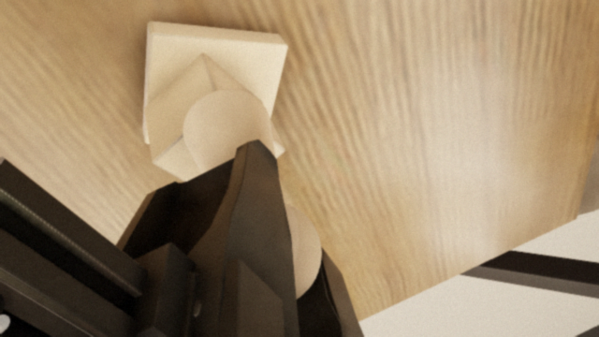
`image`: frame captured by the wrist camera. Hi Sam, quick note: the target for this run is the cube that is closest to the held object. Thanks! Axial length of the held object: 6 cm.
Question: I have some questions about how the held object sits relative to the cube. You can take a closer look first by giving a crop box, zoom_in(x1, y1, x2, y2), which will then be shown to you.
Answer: zoom_in(100, 0, 380, 280)
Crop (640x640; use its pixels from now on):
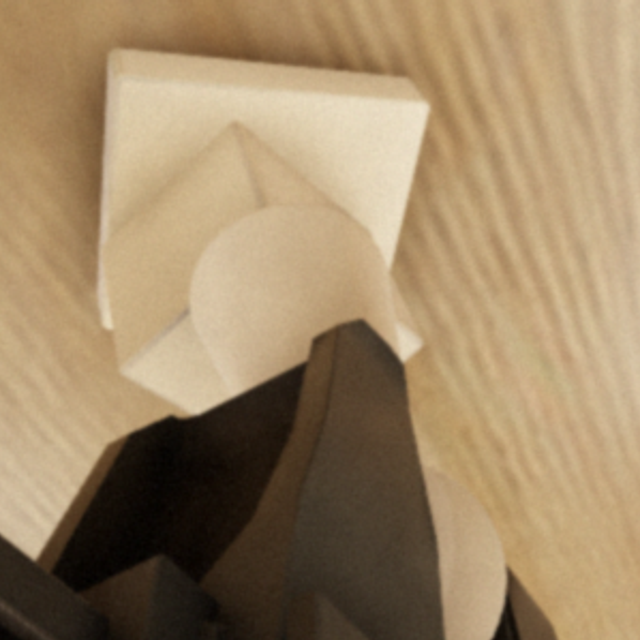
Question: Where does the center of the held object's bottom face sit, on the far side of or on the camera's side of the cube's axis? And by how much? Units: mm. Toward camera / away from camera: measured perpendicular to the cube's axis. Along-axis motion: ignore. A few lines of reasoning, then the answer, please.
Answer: Leading end at (291, 293), cube at (279, 360)
Gap along the axis ≈ 6.6 mm
Pushed straight on, it lands at (280, 263)
Its miss has a component of 91.8 px towards the camera
Scale that way ≈ 6.0 px/mm
Offset = 91.8 / 6.0 = 15.3 mm
Answer: camera's side, 15.3 mm
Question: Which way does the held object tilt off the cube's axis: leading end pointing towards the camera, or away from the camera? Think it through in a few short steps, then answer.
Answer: If it were straight, the held object would be seen about 37° from end-on
It's seen about 31° from end-on
Its back end leans 37 - 31 = 6° towards the camera, so its leading end points away from the camera
Answer: away
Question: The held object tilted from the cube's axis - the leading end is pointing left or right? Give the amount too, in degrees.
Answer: right, 1°
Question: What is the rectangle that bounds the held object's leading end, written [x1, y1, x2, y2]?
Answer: [189, 202, 387, 376]
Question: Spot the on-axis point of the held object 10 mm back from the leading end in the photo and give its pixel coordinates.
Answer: (305, 335)
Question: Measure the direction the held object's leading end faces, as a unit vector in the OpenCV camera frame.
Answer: [-0.28, -0.55, 0.78]
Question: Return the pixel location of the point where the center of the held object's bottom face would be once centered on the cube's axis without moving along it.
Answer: (288, 391)
